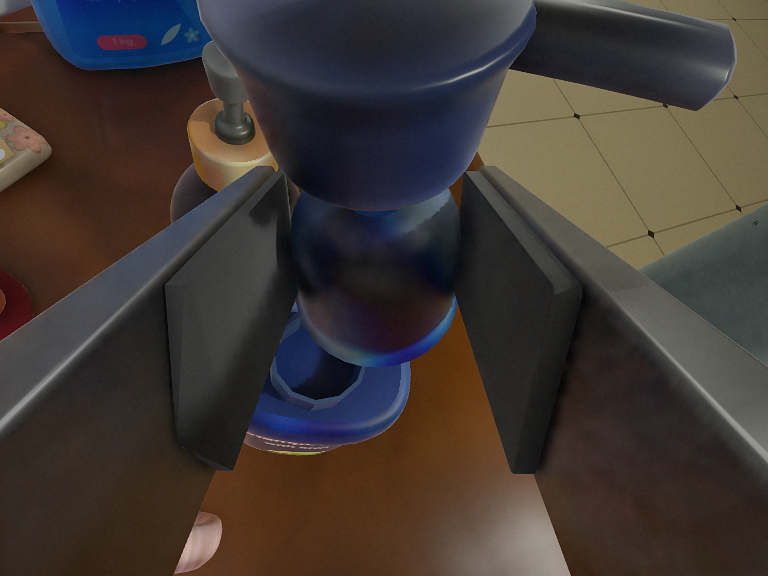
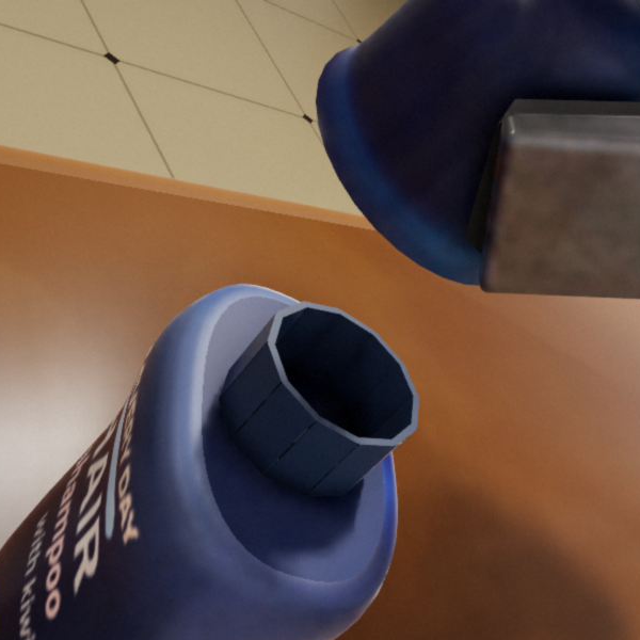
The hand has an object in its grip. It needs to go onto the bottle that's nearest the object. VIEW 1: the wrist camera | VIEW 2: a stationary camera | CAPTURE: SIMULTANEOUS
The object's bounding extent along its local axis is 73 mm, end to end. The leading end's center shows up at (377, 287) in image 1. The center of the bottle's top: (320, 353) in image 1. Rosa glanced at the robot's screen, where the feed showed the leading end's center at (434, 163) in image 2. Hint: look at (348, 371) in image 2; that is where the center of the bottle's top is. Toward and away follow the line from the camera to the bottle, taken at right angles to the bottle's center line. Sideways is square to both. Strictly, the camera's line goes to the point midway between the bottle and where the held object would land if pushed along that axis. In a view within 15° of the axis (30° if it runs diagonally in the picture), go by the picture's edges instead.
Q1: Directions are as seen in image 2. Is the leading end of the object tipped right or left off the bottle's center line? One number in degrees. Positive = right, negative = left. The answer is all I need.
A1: -7
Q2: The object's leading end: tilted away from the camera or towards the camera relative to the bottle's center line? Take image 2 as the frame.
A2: away
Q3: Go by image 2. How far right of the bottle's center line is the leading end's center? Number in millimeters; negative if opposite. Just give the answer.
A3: -12.0
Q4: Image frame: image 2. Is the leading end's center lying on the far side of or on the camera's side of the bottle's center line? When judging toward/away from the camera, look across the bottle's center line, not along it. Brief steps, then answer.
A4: Image 2: leading end at (434, 163), bottle at (348, 371)
Image 1: leading end at (377, 287), bottle at (320, 353)
Let g be the gap along the axis, d the offset away from image 2's camera, and s the offset to the right in image 2
s ≈ -12.0 mm
In image 2 it looks 32.3 mm out along the axis: 0.82 g + 0.58 d + 0.03 s = 32.3
In image 1 it looks 4.7 mm across the axis (right is positive): 0.98 d - 0.19 s = 4.7
Solving: g = 38.1 mm, d = 2.5 mm
Answer: far side
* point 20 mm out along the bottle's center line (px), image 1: (330, 336)
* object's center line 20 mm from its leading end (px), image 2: (525, 81)
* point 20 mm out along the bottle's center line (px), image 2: (416, 299)
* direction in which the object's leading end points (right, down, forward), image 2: [-0.66, 0.36, 0.66]
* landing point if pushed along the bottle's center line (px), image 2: (302, 320)
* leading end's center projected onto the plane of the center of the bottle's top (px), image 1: (348, 331)
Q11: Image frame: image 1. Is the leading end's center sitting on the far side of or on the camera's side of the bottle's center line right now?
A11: far side
